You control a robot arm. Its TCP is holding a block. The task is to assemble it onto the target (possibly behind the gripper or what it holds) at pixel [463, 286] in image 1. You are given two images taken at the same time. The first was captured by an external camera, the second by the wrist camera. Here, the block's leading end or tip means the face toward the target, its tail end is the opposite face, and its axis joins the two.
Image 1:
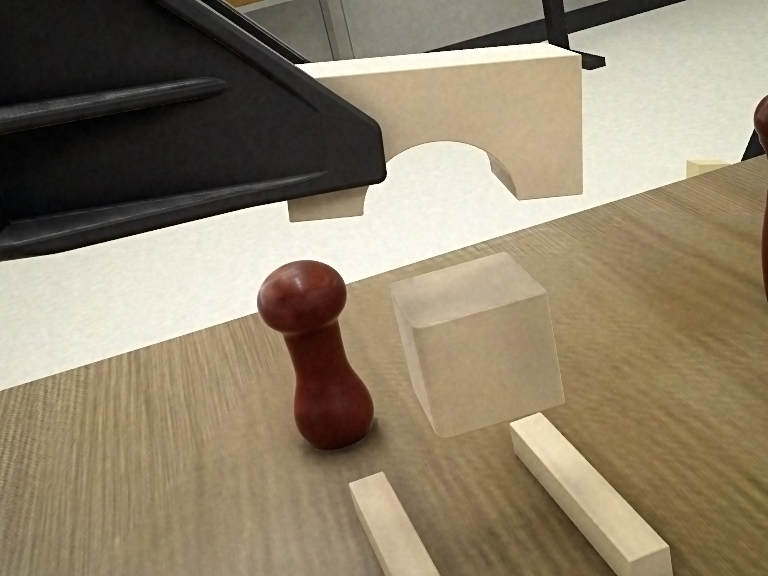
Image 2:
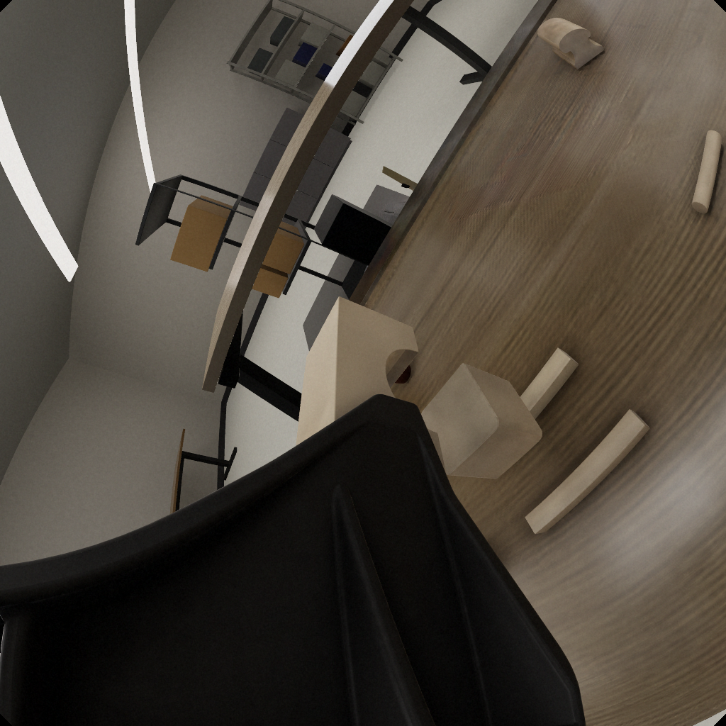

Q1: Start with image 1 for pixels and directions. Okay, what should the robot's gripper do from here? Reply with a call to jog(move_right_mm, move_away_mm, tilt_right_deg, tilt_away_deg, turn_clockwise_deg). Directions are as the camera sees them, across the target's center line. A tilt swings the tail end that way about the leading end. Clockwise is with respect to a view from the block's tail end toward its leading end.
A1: jog(3.2, -2.8, -8, -4, -6)
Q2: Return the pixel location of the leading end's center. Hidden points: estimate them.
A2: (428, 193)
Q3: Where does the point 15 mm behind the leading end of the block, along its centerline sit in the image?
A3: (424, 125)
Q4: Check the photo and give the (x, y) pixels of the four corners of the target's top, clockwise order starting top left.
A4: (387, 283), (507, 249), (547, 290), (412, 329)
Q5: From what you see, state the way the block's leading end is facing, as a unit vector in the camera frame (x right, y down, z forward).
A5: [0.08, 0.94, 0.33]
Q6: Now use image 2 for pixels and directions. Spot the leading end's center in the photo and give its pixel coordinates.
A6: (402, 419)
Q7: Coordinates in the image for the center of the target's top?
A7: (455, 418)
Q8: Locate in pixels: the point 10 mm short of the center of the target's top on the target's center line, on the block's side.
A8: (435, 413)
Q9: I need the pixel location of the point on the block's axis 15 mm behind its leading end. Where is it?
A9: (359, 405)
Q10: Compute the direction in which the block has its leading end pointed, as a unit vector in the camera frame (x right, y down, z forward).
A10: [0.89, 0.32, 0.33]
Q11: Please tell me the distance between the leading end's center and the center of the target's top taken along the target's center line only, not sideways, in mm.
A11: 22.8
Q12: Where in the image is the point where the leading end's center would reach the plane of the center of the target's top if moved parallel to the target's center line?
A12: (452, 429)
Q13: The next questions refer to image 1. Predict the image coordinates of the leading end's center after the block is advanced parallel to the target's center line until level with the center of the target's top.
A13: (448, 284)
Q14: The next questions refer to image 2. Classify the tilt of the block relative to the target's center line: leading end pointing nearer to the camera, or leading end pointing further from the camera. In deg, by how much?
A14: 9° nearer
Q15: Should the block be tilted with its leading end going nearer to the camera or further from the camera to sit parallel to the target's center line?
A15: further
